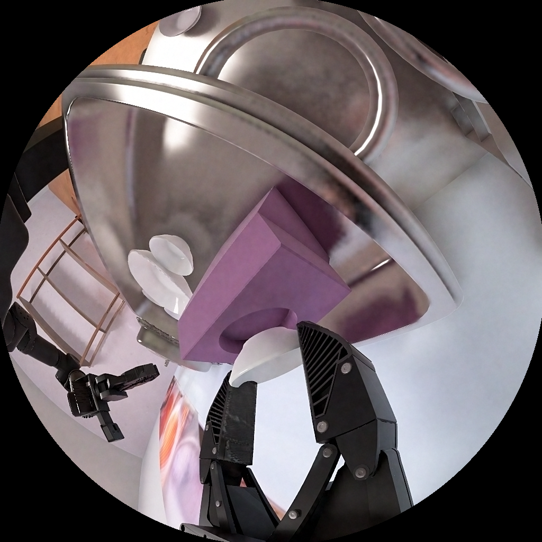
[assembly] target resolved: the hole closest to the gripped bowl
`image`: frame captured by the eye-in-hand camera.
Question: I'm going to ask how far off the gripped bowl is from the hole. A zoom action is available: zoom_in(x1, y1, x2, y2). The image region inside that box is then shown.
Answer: zoom_in(170, 260, 320, 410)
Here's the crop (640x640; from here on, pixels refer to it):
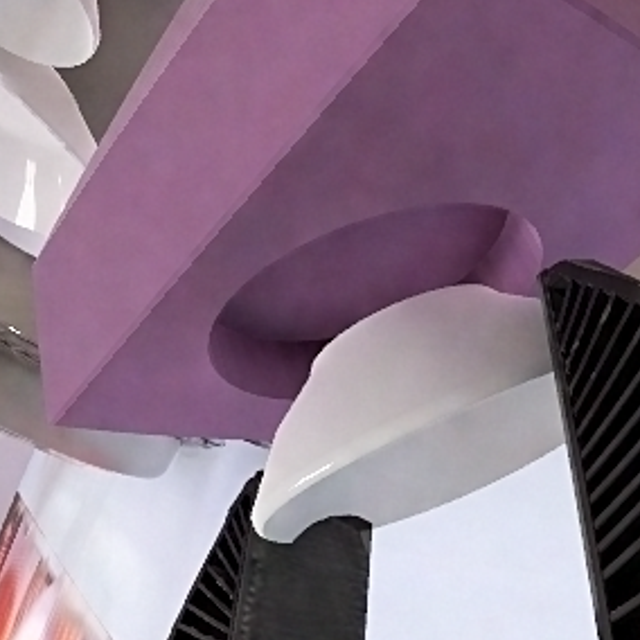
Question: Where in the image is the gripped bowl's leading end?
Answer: [407, 341]
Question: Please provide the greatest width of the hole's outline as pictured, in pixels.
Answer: 350
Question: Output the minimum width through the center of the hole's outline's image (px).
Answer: 165
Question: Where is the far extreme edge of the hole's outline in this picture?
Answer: [408, 378]
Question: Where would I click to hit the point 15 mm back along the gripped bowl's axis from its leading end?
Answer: [443, 415]
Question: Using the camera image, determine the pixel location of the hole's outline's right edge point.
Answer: [542, 251]
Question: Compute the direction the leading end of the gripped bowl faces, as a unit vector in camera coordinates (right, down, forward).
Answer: [-0.40, -0.68, 0.61]
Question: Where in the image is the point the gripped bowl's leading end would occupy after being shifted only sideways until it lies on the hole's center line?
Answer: [394, 347]
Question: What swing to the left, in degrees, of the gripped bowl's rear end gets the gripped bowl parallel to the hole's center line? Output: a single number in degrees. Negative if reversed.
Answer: 2
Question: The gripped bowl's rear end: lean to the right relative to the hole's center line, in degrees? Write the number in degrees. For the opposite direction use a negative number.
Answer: 2
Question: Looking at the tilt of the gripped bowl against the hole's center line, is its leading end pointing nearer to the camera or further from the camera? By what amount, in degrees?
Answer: 5° nearer
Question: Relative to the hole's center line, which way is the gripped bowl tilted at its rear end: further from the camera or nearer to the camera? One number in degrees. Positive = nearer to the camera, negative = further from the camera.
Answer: -5
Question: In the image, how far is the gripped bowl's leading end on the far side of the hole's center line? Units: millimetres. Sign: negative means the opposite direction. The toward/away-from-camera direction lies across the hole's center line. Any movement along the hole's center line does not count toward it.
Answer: -1
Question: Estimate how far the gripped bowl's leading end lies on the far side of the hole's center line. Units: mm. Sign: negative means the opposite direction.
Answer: -1
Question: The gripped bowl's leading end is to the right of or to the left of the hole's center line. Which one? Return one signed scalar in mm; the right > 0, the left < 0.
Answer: 3
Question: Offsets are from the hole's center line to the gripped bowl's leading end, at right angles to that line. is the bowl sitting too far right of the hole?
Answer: yes
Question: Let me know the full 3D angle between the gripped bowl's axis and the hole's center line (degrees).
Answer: 5
